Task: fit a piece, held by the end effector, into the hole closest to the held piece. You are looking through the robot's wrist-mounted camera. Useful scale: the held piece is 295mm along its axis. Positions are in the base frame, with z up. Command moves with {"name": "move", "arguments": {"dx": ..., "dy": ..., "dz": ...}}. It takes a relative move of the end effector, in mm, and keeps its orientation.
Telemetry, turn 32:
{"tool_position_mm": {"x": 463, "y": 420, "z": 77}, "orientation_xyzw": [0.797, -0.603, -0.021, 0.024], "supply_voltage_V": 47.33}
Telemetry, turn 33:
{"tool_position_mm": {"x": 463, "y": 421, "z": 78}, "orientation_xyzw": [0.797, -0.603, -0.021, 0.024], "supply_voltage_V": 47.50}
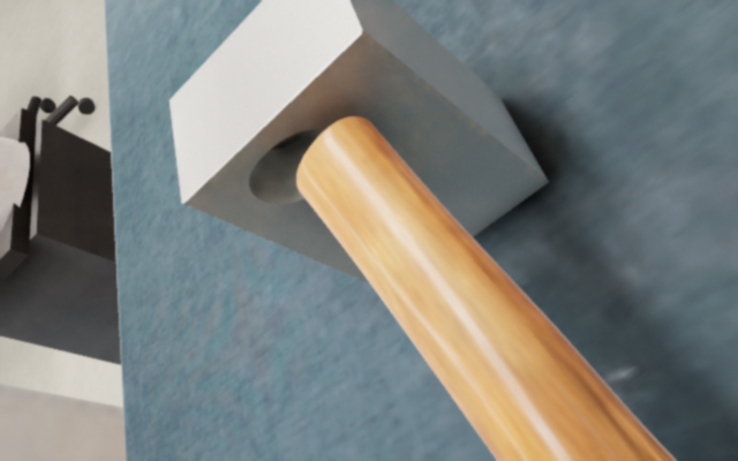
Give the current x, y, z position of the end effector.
{"x": 463, "y": 421, "z": 78}
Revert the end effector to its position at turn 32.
{"name": "move", "arguments": {"dx": 0, "dy": -1, "dz": -1}}
